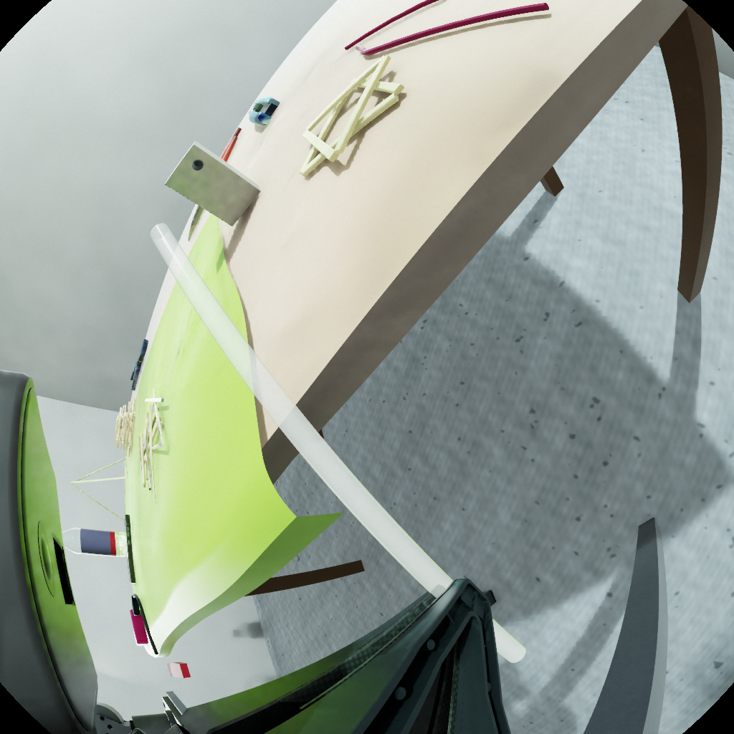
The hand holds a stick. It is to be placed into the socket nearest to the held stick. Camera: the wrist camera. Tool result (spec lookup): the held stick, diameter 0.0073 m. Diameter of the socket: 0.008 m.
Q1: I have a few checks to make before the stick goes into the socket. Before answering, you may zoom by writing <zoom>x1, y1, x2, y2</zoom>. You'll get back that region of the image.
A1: <zoom>90, 110, 260, 280</zoom>
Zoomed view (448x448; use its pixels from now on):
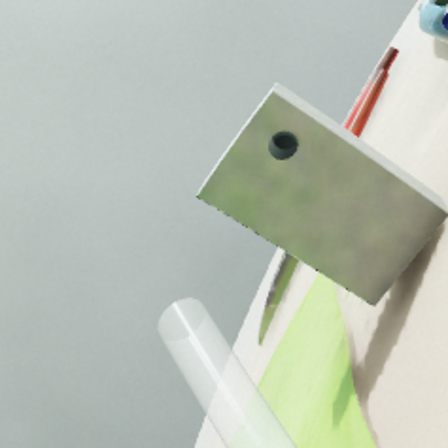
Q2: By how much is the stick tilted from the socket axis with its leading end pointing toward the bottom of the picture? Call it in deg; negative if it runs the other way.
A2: -26
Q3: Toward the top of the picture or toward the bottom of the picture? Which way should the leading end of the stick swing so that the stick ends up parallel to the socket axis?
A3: down
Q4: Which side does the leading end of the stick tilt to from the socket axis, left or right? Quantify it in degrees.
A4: left, 21°
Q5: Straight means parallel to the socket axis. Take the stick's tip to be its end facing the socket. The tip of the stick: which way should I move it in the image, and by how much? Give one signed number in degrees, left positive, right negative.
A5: -21°
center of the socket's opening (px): (283, 145)
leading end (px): (181, 319)
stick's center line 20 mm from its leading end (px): (236, 408)
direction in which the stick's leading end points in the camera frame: [-0.65, -0.76, 0.10]
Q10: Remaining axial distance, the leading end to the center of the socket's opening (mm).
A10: Unclear when looking along the axis: probably 109 to 136 mm. A look from the side would settle it.
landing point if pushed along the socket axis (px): (250, 154)
